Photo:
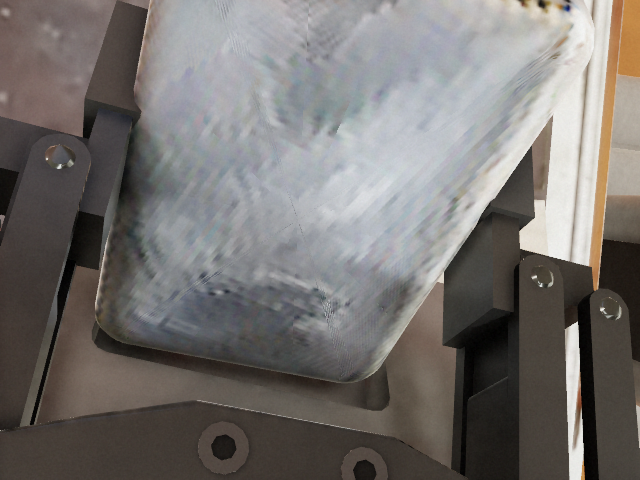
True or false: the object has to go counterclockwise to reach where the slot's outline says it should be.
False.

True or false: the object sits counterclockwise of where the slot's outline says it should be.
True.

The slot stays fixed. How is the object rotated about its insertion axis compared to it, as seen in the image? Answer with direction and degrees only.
counterclockwise 2 degrees

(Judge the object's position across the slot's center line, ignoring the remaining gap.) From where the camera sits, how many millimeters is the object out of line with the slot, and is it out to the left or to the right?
2.1 mm, to the left

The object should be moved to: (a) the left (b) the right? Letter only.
b

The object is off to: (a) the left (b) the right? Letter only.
a

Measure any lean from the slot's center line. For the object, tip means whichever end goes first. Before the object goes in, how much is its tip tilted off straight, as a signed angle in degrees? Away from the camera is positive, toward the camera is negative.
+13°

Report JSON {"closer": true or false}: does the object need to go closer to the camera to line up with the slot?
{"closer": false}

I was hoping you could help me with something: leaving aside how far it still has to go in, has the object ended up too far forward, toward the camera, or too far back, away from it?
forward

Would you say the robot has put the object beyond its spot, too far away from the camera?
No
